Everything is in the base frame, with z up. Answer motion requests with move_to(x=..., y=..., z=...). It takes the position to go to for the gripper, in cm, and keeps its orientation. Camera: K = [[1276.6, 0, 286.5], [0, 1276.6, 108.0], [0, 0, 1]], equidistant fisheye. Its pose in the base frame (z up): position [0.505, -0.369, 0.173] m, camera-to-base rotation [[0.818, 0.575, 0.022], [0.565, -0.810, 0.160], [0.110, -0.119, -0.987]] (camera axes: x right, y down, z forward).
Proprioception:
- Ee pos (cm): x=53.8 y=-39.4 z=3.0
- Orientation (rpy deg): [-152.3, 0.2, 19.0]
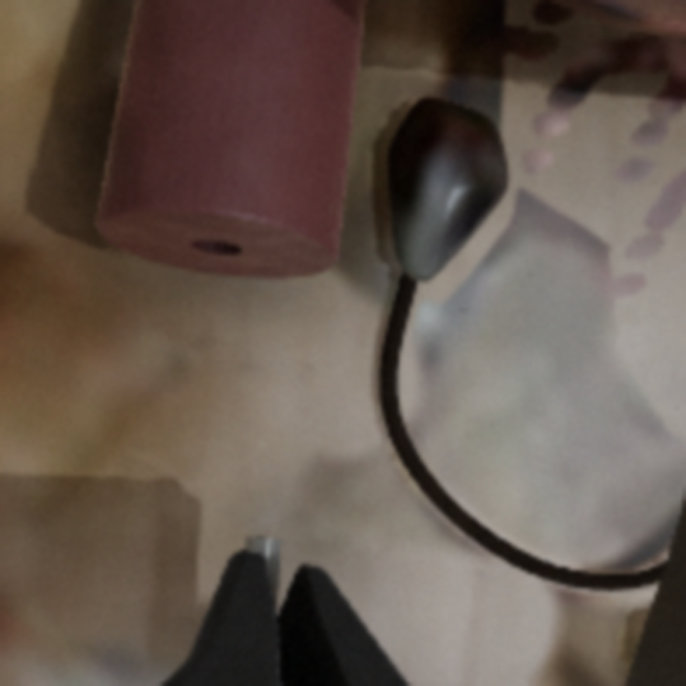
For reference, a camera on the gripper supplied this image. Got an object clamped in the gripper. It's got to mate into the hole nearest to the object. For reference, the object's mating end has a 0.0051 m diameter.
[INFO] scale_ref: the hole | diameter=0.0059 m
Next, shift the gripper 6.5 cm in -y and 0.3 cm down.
move_to(x=53.8, y=-45.9, z=2.7)
